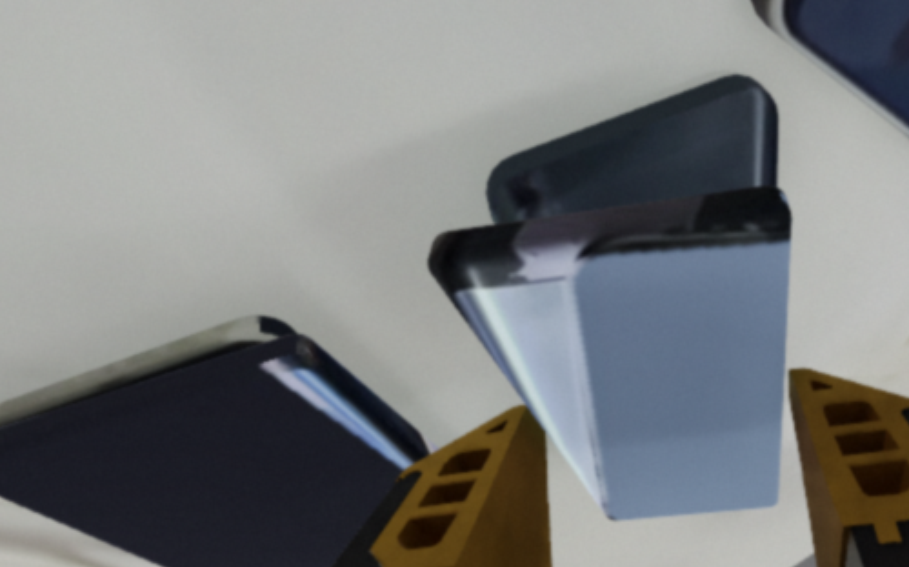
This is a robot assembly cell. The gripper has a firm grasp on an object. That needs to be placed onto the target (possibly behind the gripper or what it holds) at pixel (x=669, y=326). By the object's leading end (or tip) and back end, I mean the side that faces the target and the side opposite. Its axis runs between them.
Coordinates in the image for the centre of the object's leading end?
(654, 396)
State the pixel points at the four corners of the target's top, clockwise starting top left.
(470, 179), (782, 81), (774, 403), (605, 464)
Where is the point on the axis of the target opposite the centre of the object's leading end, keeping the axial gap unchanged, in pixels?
(695, 382)
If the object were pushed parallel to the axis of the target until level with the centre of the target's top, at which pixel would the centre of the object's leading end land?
(631, 338)
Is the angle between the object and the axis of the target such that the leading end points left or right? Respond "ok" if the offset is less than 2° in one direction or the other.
right
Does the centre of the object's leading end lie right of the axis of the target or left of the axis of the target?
left
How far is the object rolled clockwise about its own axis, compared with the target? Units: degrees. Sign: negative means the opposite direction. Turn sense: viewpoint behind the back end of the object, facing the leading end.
0.1
